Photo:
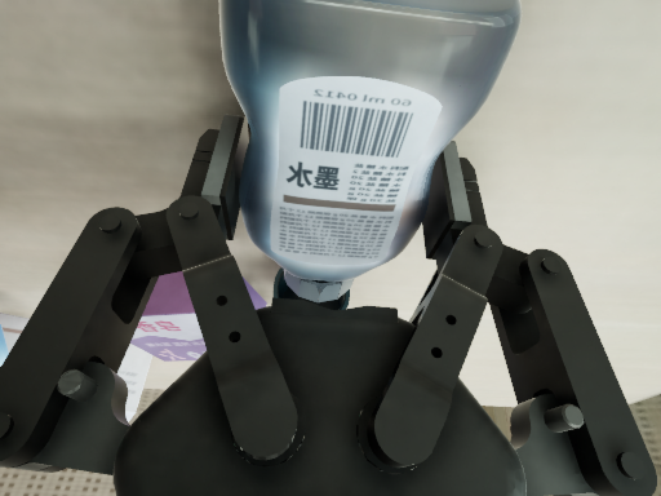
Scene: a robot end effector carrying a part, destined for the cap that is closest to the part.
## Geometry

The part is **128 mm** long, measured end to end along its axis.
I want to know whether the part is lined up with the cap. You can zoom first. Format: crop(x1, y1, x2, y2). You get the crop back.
crop(170, 40, 520, 390)
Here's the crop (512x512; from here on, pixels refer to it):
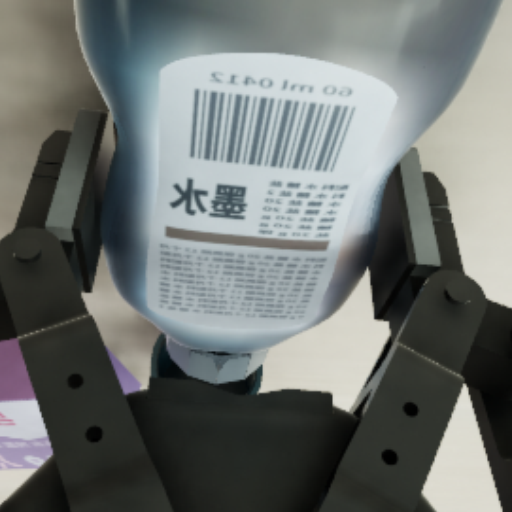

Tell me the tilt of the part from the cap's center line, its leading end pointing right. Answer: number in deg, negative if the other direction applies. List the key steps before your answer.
Leading end at (217, 334)
50 mm back along its center line: (236, 237)
If it were straight, that would be at (232, 234)
The difference has a component of 3.9 px right
At about 3.93 px/mm, that's 3.9 / 3.93 = 1.0 mm
Its back end leans asin(1.0 / 50) = 1° that way, so its leading end points left
Final answer: -1

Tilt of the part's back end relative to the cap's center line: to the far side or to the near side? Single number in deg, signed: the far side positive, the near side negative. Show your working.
Leading end at (217, 334)
50 mm back along its center line: (236, 237)
If it were straight, that would be at (232, 234)
The difference has a component of 2.9 px to the near side
At about 2.98 px/mm, that's 2.9 / 2.98 = 1.0 mm
Its back end leans asin(1.0 / 50) = 1° that way, so its leading end points to the far side
Final answer: -1

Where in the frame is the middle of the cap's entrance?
(207, 364)

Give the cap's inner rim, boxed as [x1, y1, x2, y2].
[157, 323, 256, 409]

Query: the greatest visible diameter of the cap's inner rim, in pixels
99

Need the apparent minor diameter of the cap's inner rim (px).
86

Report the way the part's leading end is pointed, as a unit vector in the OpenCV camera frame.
[-0.12, 0.54, 0.83]

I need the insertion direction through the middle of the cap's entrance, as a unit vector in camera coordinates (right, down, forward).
[-0.10, 0.56, 0.82]

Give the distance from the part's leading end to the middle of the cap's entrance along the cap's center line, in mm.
18.3

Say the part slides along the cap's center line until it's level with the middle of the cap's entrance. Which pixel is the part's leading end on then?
(213, 361)
